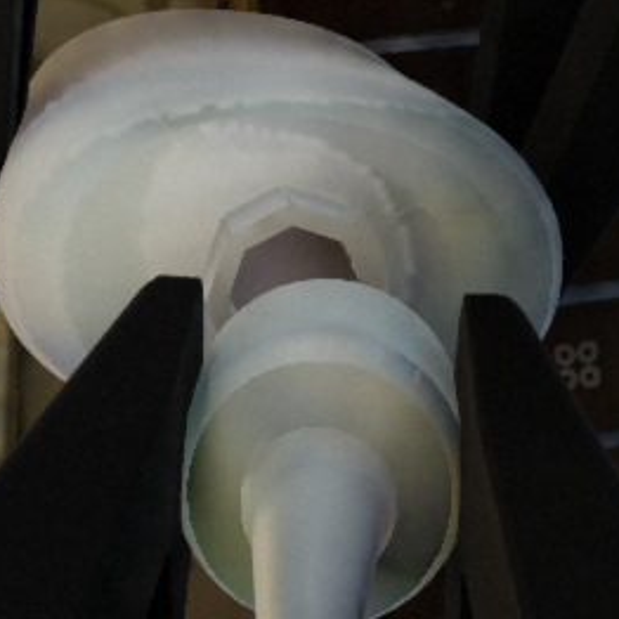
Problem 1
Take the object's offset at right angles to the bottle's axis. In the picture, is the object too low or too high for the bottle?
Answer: It's too low in the picture.

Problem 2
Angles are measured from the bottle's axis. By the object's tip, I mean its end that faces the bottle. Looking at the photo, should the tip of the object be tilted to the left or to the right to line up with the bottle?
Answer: To the left.

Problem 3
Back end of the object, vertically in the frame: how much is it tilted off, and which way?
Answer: 4.9°, down

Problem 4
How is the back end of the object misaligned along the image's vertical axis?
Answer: Tilted down

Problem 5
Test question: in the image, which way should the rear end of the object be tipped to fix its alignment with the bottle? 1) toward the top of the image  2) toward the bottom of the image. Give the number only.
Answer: 1
